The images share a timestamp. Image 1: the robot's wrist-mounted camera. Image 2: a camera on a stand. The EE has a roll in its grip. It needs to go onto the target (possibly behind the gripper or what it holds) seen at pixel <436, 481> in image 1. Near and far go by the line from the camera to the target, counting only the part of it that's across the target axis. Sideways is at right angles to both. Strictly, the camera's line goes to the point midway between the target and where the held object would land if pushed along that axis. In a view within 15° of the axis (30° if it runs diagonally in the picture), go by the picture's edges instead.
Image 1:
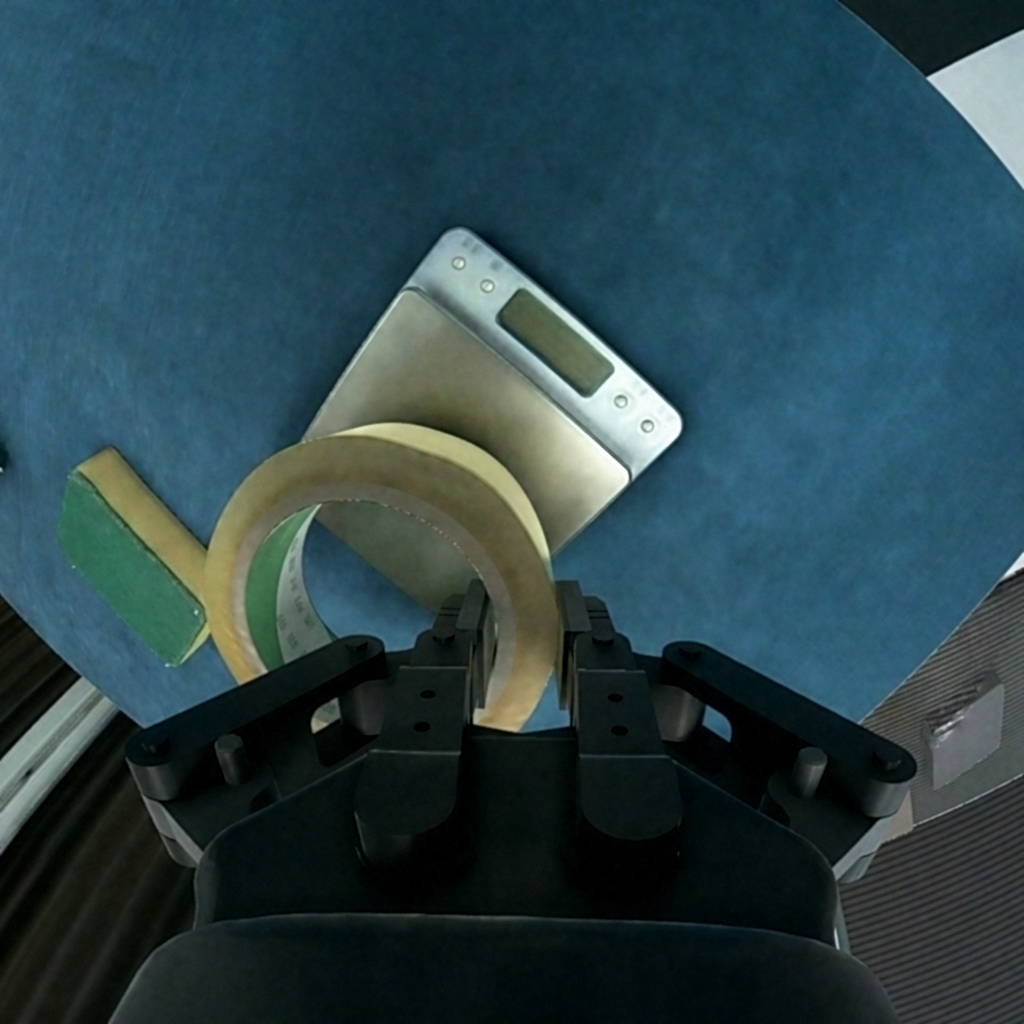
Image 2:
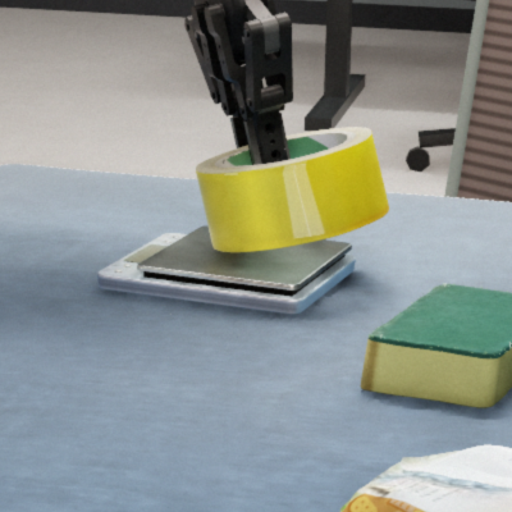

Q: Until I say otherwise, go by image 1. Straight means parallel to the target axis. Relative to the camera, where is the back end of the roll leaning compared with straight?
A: Toward the camera
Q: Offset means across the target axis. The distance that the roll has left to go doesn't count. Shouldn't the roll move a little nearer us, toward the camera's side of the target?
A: Yes
